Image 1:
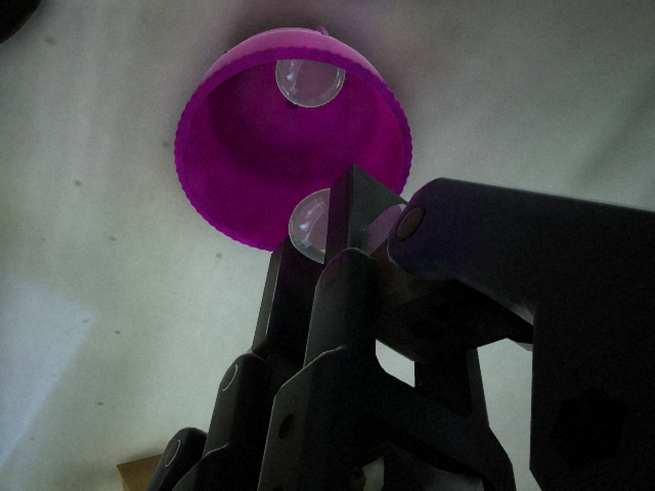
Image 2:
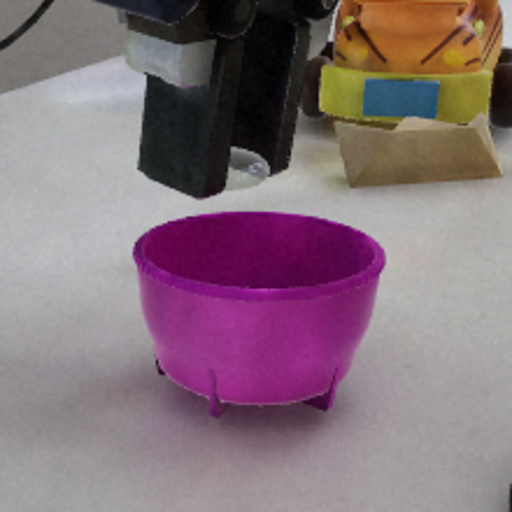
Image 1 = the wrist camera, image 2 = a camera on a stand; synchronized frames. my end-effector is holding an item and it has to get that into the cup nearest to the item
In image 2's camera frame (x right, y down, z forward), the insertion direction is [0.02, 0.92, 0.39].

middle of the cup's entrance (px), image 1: (294, 165)
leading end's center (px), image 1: (332, 221)
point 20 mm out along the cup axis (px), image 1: (296, 214)
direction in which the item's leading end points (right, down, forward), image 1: [-0.06, -0.64, 0.76]
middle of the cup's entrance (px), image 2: (257, 247)
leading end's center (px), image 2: (224, 180)
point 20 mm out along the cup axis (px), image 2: (261, 164)
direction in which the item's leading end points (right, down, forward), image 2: [0.01, 0.92, 0.39]
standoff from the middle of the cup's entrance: 14.1 mm
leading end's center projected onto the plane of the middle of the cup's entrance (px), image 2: (222, 236)
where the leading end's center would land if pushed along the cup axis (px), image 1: (328, 187)
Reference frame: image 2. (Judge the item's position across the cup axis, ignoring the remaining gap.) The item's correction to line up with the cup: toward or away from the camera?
Toward
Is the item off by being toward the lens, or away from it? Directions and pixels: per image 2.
Away from the lens, 7.2 mm.
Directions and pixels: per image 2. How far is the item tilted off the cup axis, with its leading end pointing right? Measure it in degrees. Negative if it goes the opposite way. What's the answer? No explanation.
0
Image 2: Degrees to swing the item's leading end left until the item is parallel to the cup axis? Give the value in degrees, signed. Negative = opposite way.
0
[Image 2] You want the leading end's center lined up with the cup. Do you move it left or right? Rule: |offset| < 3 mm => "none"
right
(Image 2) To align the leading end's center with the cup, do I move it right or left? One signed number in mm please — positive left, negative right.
-8.4
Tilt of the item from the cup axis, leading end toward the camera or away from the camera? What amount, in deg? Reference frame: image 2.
0°
